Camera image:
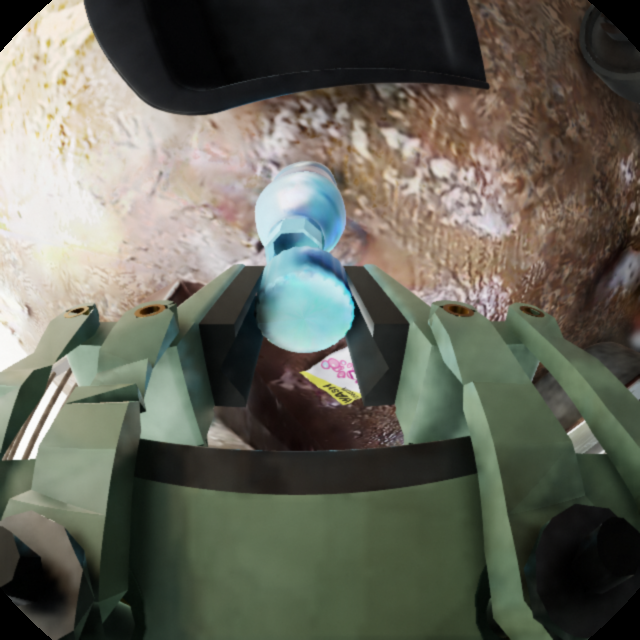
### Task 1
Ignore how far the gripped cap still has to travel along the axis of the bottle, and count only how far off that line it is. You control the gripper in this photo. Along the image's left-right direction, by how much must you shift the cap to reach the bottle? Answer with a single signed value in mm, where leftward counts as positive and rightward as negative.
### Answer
+5.1 mm
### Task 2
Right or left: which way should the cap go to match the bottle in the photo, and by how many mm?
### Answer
Left, 5.1 mm
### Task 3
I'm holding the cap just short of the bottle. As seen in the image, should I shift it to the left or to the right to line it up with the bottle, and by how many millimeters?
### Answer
To the left, 5.1 mm
